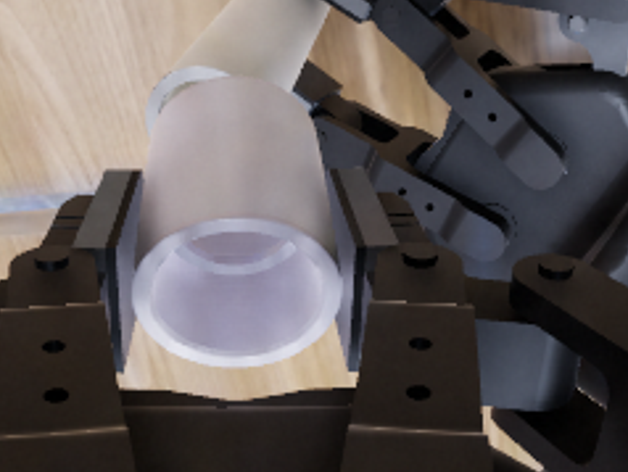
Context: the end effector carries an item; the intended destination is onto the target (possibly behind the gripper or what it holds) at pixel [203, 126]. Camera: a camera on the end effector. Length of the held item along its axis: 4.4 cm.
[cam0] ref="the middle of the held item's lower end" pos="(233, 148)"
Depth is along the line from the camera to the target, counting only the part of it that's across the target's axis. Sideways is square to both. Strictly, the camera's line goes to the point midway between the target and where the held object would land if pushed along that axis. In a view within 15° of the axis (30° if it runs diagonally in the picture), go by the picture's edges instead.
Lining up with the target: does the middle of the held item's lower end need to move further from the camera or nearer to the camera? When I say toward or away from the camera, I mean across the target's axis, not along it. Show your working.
Leading end at (233, 148), target at (203, 126)
Gap along the axis ≈ 9.1 mm
Pushed straight on, it lands at (244, 129)
Its miss has a component of 18.0 px nearer to the camera
Scale that way ≈ 4.11 px/mm
Offset = 18.0 / 4.11 = 4.4 mm
So: Further

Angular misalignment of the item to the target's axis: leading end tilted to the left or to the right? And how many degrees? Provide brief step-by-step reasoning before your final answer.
Leading end at (233, 148)
30 mm back along its center line: (235, 244)
If it were straight, that would be at (190, 224)
The difference has a component of 49.2 px to the right
At about 5.81 px/mm, that's 49.2 / 5.81 = 8.5 mm
Its back end leans asin(8.5 / 30) = 16° that way, so its leading end points to the left
So: Left, 16°
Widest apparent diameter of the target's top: 126 px
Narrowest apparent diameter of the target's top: 107 px
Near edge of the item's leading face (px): (273, 82)
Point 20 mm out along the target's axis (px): (175, 168)
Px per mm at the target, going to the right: 4.7
